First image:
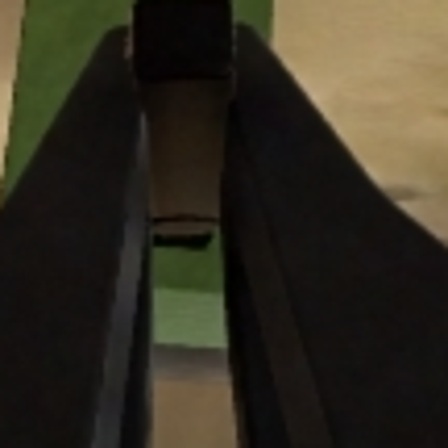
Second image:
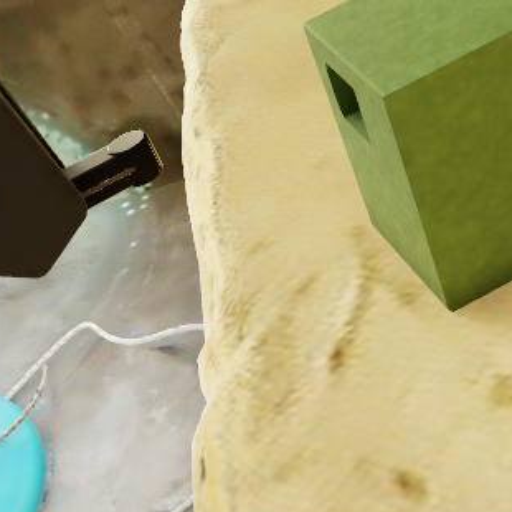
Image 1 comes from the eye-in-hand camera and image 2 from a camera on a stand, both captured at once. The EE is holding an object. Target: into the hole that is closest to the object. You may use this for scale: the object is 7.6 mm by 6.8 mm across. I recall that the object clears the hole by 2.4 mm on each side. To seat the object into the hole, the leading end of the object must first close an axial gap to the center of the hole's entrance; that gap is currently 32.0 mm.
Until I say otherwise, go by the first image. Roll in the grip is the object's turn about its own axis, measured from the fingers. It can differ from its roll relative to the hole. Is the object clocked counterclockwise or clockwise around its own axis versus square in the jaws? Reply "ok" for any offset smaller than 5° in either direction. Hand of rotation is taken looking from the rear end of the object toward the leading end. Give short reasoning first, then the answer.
Across its leading end, its midline runs from [151, 202] to [223, 199]
Square in the fingers, that would run from [151, 202] to [223, 199]
So it's rolled about 0°
Final answer: ok
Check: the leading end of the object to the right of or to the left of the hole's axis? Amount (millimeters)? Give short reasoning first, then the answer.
Leading end at [187, 200], hole at [165, 198]
Gap along the axis ≈ 32.0 mm
Pushed straight in, it lands at [188, 262]
Its miss has a component of 22.0 px right
Scale that way ≈ 8.4 px/mm
Offset = 22.0 / 8.4 = 2.6 mm
Final answer: Right, 2.6 mm
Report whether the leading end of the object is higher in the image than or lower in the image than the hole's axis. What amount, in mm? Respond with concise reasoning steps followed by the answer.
Leading end at [187, 200], hole at [165, 198]
Gap along the axis ≈ 32.0 mm
Pushed straight in, it lands at [188, 262]
Its miss has a component of 64.4 px toward the bottom of the picture
Scale that way ≈ 8.53 px/mm
Offset = 64.4 / 8.53 = 7.5 mm
Final answer: Lower, 7.5 mm
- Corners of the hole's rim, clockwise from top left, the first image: [119, 147], [220, 154], [213, 251], [110, 243]
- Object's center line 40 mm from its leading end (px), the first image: [183, 65]
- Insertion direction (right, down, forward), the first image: [0.01, 0.42, 0.91]
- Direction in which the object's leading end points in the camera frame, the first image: [0.02, 0.43, 0.90]
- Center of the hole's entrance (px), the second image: [347, 102]
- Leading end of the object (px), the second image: [154, 147]
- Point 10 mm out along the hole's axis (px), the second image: [294, 130]
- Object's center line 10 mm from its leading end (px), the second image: [99, 176]
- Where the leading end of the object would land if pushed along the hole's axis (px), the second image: [327, 58]
